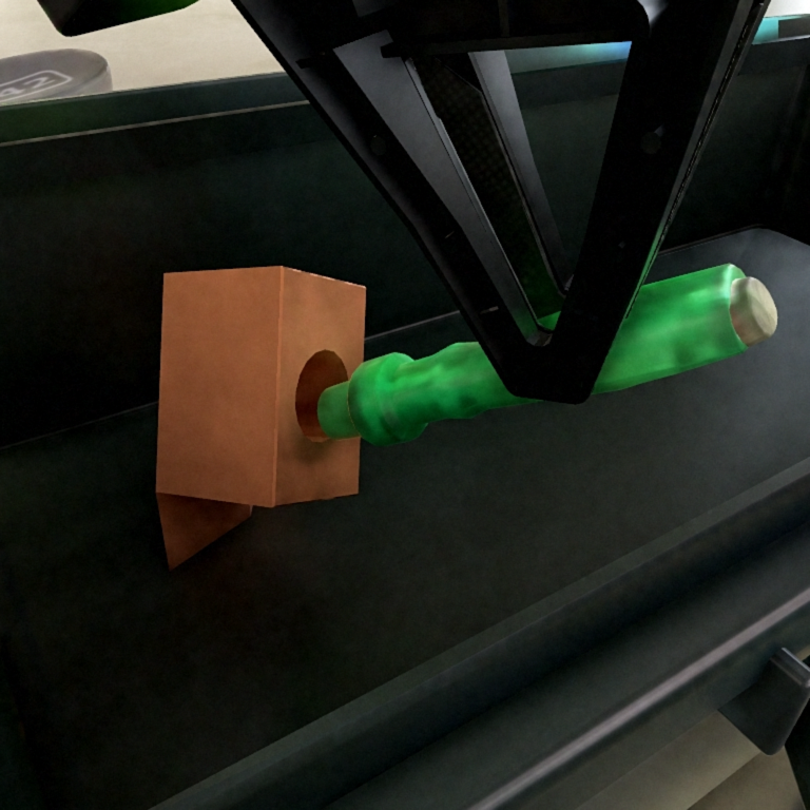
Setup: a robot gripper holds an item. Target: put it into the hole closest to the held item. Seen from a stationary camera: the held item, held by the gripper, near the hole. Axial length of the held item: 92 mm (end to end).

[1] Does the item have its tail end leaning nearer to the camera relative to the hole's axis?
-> yes

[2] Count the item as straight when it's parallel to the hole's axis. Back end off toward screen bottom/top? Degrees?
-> Toward screen top, 14°

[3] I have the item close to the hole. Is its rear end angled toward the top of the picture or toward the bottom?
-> Top

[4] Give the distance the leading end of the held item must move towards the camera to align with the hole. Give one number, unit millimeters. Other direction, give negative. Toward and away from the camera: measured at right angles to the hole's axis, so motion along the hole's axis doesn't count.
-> 2.2

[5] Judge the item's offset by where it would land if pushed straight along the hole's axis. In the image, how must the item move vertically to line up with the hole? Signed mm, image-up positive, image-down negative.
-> +3.8 mm

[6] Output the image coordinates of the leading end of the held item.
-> (333, 414)

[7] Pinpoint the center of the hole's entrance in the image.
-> (323, 395)

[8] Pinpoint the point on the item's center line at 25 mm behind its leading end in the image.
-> (421, 389)

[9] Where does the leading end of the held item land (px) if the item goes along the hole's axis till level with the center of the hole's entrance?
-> (328, 413)
